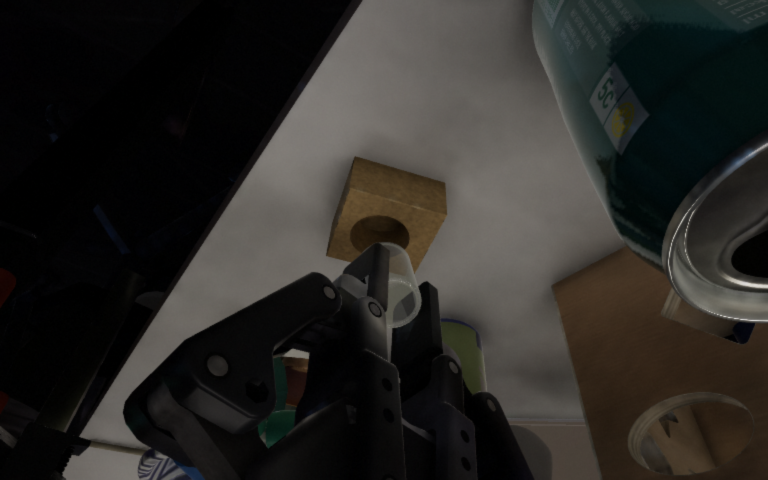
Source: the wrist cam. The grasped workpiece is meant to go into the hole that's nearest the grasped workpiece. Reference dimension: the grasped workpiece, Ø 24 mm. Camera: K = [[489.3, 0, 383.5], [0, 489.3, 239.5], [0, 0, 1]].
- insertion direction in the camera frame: [0.05, -0.70, 0.72]
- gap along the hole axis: 17 mm
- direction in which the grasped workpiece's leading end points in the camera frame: [-0.11, -0.41, 0.91]
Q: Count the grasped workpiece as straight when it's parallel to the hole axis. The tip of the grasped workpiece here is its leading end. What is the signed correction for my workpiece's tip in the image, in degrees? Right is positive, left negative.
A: 8.0°
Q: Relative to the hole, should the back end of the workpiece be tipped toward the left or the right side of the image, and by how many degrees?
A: Toward the left side, 8.0 degrees
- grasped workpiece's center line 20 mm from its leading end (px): (389, 288)
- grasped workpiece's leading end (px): (383, 266)
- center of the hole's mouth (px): (379, 237)
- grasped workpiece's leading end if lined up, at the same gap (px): (377, 264)
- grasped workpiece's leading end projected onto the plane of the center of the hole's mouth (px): (385, 239)
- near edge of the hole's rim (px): (381, 215)
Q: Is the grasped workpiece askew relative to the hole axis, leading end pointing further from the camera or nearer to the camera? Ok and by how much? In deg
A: 20.8° further
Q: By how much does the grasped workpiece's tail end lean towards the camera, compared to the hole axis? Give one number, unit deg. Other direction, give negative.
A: 20.8
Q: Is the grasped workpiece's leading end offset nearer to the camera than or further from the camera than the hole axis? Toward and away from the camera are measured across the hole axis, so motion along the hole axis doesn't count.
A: further
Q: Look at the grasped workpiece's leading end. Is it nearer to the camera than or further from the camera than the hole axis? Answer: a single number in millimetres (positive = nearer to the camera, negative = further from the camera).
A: -1
